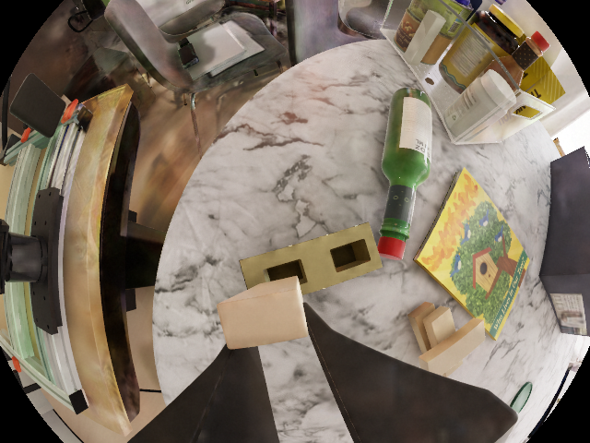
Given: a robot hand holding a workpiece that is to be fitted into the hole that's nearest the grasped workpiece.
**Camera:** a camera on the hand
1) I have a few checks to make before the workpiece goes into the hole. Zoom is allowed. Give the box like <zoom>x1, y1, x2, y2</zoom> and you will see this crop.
<zoom>220, 240, 340, 360</zoom>
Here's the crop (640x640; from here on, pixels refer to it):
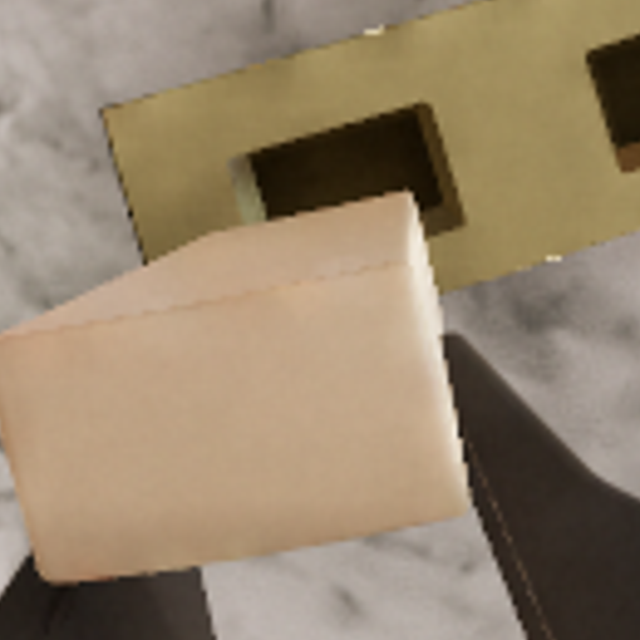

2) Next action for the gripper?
Tilt the workpiece's tail end 3 degrees right, pivoting on its leading end. Turn it 3 degrees counterclockwise, as seen from its tail end. Shift the workpiece 3.0 mm right and 9.0 mm toward the top of the picture. Then guide it straight in.

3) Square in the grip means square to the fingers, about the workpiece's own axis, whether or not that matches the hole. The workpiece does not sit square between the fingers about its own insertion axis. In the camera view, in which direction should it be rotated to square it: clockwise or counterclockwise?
Counterclockwise

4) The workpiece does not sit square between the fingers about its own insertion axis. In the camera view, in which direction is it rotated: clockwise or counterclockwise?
Clockwise
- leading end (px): (321, 274)
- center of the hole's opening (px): (346, 193)
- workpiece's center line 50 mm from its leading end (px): (270, 354)
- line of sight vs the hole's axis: 4 degrees
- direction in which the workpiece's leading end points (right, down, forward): [0.01, 0.19, 0.98]
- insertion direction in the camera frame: [-0.05, 0.17, 0.98]
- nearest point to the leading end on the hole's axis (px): (346, 199)
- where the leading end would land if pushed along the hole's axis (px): (322, 264)
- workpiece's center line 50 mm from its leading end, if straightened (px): (310, 366)
